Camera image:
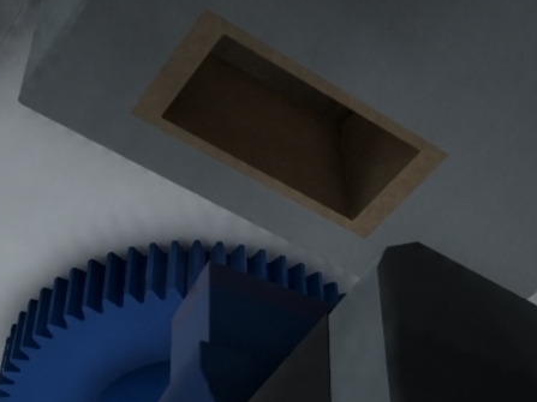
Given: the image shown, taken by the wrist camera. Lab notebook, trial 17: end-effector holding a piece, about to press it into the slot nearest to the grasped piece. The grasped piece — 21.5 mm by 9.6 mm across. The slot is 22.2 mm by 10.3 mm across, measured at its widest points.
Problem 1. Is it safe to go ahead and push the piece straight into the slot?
No. Twist the piece 8° clockwise, as seen from its rear end. Then slide it straight in.
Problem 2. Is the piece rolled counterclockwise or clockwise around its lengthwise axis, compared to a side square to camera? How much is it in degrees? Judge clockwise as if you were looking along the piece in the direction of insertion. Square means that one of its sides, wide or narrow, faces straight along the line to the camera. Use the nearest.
Clockwise, 32°
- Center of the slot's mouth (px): [293, 134]
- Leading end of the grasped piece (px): [301, 328]
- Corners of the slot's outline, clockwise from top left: [223, 33], [421, 151], [352, 221], [160, 117]
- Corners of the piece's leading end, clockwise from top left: [209, 259], [428, 337], [383, 389], [171, 319]
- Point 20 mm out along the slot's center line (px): [304, 283]
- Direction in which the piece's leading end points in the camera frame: [-0.04, -0.70, 0.71]
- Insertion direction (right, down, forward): [-0.03, -0.71, 0.71]
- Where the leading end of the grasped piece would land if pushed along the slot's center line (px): [287, 136]
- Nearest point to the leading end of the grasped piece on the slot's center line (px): [308, 325]
